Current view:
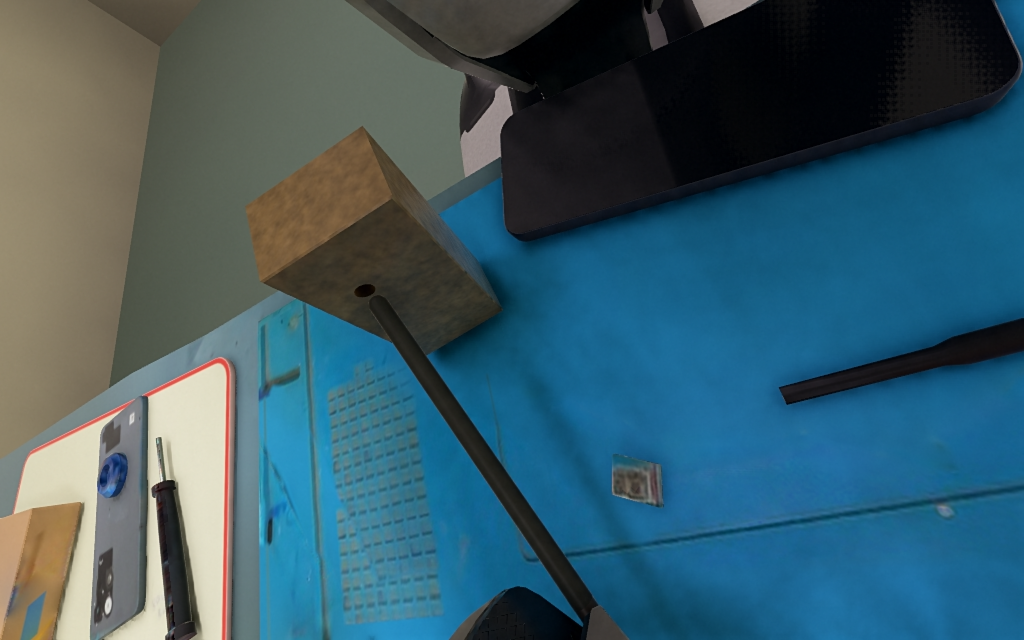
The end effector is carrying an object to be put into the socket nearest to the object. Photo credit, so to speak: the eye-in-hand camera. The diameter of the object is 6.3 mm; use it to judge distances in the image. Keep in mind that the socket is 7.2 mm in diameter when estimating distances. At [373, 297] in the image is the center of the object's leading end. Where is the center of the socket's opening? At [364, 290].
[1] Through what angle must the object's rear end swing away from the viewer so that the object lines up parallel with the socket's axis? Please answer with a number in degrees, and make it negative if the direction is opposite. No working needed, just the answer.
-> -9
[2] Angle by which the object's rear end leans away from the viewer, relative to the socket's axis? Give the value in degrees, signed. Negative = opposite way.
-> +9
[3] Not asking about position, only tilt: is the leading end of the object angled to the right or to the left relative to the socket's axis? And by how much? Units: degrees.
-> Left, 14°
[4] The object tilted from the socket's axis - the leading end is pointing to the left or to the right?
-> Left
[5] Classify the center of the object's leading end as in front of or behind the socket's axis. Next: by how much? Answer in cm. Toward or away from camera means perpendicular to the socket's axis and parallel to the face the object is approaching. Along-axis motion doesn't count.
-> In front, 0.72 cm
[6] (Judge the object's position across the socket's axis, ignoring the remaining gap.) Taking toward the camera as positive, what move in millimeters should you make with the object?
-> -7.2 mm
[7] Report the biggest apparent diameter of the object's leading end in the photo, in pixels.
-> 17 px
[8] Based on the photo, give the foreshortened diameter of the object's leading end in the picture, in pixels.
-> 7 px
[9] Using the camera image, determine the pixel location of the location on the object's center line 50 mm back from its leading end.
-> [461, 425]
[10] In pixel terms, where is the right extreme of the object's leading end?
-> [380, 293]
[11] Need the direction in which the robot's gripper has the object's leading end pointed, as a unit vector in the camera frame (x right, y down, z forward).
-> [-0.60, -0.78, 0.21]
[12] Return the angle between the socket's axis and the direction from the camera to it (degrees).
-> 54°
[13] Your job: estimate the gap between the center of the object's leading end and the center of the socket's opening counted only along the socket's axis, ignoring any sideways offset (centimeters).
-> 0.87 cm
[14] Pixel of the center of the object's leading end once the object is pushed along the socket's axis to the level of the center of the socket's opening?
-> [366, 276]
